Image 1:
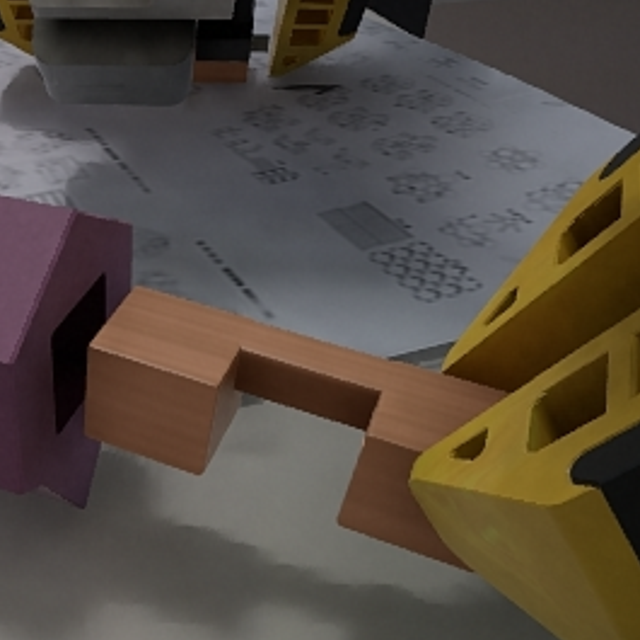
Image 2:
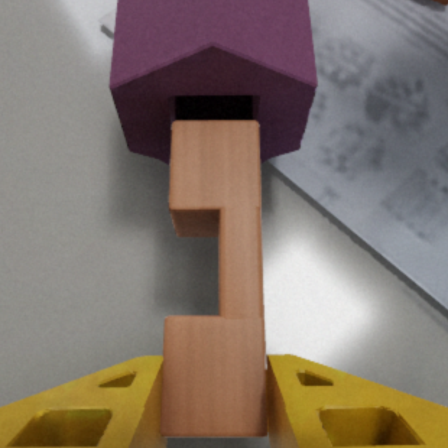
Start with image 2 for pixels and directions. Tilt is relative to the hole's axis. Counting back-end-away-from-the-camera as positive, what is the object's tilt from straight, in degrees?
3.9 degrees
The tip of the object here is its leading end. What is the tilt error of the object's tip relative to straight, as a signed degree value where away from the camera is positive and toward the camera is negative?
-3.9°
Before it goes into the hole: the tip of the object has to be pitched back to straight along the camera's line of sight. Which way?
Away from the lens
